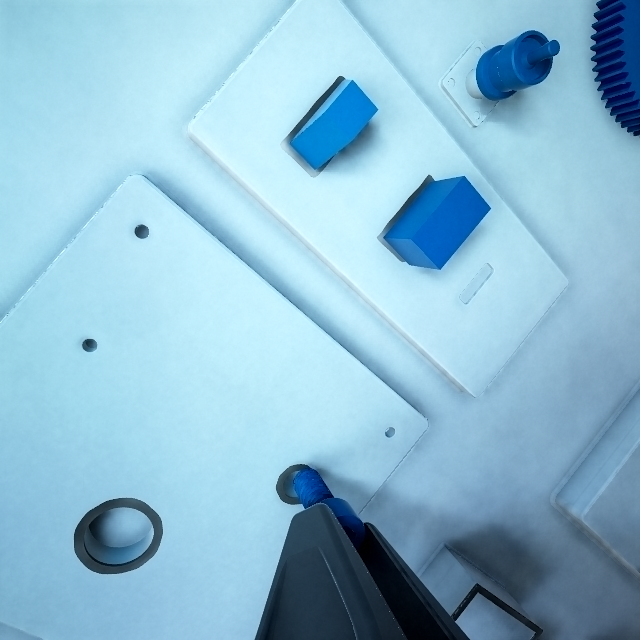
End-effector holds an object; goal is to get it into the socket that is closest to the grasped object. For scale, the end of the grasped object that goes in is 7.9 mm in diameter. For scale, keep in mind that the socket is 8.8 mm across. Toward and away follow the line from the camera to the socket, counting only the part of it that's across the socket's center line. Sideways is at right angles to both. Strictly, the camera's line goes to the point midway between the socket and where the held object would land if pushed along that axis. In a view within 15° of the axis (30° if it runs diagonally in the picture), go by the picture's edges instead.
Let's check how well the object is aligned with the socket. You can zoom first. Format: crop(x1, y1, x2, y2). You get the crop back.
crop(250, 410, 350, 510)
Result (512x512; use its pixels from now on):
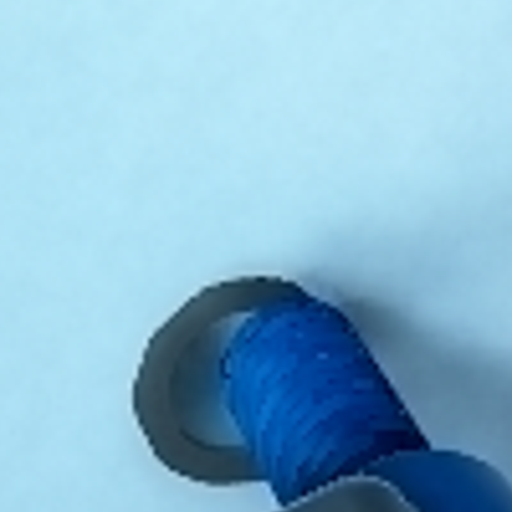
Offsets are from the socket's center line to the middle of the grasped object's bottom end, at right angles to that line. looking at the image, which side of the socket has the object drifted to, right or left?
right
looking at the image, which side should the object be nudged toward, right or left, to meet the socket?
left
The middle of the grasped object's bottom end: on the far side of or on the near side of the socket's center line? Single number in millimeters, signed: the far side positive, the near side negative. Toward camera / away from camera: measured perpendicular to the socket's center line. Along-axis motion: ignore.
-3.0
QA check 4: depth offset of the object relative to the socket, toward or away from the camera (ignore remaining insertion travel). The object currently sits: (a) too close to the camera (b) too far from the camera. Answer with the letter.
a
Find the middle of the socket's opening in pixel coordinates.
[242, 383]
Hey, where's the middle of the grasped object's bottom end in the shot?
[286, 359]
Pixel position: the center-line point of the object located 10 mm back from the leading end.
[342, 455]
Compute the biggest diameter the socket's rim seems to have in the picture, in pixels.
159
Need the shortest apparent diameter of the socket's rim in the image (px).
131
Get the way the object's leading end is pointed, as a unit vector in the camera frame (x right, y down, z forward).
[-0.32, -0.17, 0.93]
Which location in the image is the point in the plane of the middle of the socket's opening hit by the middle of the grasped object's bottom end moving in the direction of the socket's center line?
[263, 317]
